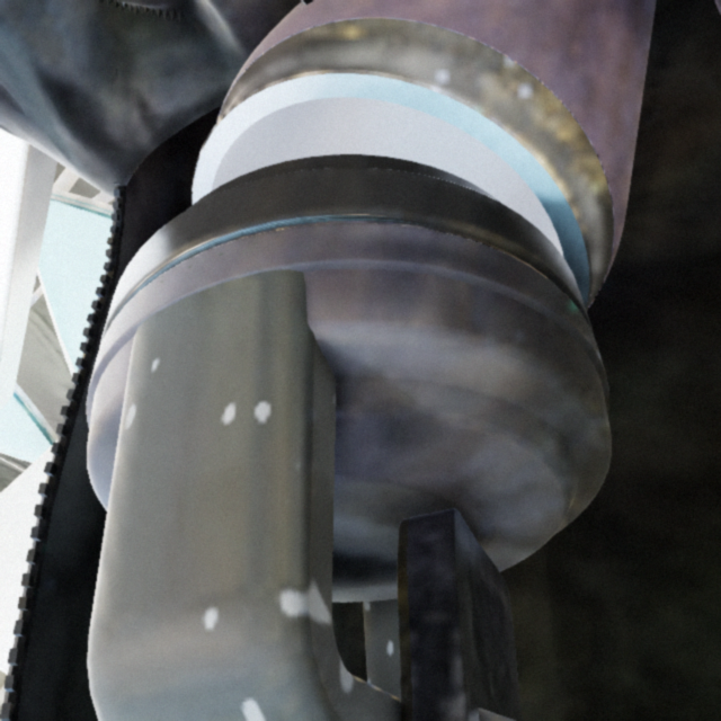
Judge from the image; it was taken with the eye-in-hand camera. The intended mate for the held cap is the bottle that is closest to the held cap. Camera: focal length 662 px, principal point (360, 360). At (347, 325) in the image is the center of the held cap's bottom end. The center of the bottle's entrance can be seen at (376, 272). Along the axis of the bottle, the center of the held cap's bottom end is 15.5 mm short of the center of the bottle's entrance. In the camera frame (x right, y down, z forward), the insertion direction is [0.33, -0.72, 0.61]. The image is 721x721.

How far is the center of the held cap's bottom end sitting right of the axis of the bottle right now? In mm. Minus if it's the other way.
0
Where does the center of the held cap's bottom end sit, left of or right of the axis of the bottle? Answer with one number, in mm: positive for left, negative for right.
0
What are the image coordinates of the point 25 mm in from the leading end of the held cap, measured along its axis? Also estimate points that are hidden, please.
(350, 447)
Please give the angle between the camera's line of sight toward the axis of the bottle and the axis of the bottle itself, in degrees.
45 deg
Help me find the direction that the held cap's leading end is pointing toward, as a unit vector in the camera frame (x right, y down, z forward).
[-0.03, -0.78, 0.63]
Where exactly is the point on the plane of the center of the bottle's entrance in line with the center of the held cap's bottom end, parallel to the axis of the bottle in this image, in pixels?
(375, 269)
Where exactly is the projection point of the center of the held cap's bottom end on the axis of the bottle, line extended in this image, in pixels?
(349, 328)
